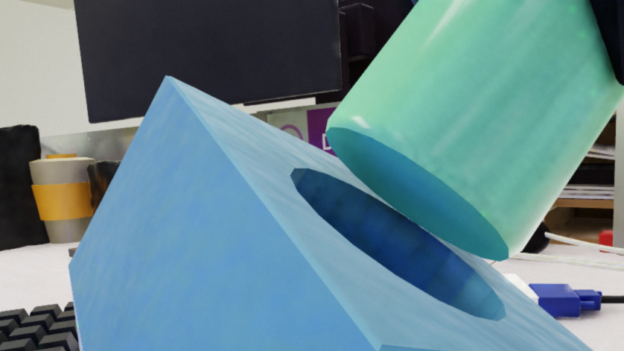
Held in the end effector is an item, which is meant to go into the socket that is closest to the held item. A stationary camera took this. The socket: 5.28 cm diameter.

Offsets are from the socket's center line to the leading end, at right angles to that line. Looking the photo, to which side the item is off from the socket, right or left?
Left

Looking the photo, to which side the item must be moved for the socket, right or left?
Right

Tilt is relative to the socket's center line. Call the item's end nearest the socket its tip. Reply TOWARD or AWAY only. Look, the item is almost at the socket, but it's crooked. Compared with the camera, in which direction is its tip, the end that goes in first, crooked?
TOWARD

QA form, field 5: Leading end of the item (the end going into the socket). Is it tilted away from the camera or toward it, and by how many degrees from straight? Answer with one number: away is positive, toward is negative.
-20°

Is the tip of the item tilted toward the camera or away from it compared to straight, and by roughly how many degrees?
Toward the camera, 20°
